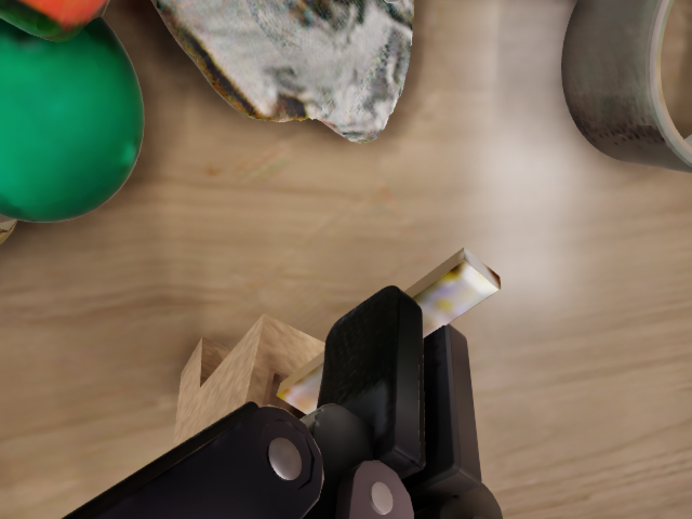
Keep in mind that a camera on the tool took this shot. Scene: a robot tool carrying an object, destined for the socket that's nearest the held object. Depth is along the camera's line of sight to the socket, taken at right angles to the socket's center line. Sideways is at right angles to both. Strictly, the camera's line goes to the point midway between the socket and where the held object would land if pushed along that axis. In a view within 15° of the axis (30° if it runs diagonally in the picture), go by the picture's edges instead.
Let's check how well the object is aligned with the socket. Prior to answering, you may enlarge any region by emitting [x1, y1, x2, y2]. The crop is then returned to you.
[190, 330, 340, 480]
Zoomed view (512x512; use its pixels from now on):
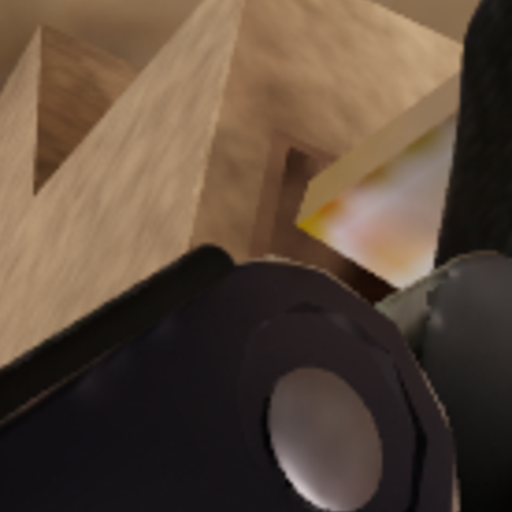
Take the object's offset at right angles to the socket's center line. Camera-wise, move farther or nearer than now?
Farther
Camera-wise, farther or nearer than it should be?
Nearer
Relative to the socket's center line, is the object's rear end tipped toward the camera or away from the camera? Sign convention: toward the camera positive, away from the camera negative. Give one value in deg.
-4
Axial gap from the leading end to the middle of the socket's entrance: 3.7 mm
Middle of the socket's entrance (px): (370, 241)
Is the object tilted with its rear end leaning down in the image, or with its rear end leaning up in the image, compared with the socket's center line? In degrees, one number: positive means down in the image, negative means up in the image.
6
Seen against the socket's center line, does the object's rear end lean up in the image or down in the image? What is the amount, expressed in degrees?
Down, 6°
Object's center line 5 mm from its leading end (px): (399, 208)
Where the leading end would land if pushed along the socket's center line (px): (327, 265)
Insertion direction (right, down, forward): [-0.56, 0.61, 0.56]
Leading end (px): (354, 240)
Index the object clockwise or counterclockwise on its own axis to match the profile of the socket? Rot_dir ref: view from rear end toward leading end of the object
Counterclockwise
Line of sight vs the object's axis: 47°
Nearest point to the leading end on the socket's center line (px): (397, 216)
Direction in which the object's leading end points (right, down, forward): [-0.65, 0.56, 0.51]
